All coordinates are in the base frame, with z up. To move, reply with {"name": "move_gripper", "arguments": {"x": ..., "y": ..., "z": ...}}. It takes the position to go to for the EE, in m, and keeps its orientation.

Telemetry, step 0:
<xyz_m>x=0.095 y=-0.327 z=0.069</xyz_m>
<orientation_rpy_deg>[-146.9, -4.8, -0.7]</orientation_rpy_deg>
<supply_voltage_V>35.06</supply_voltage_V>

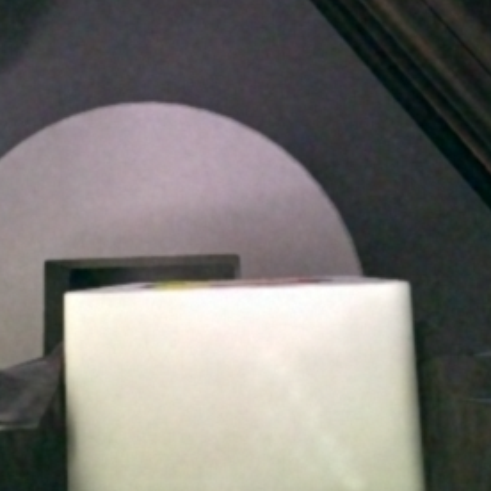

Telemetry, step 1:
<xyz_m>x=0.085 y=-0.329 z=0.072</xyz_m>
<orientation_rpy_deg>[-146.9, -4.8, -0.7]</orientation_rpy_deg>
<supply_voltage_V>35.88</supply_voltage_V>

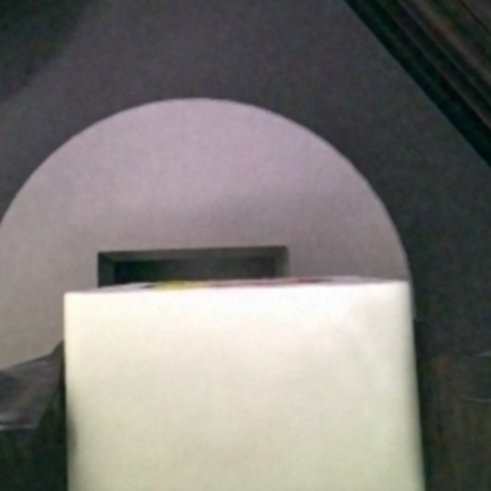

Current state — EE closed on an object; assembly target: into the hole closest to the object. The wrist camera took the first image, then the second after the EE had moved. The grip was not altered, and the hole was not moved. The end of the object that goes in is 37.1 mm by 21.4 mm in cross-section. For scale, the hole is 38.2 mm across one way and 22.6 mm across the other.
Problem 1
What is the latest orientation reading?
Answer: [-146.9, -4.8, -0.7]
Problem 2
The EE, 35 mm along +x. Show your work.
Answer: Now at x=0.085 y=-0.329 z=0.072
Move by x=0.035 y=0.000 z=0.000
x: 0.085 + 0.035 = 0.120
y: -0.329 + 0.000 = -0.329
z: 0.072 + 0.000 = 0.072
=> {"name": "move_gripper", "arguments": {"x": 0.120, "y": -0.329, "z": 0.072}}
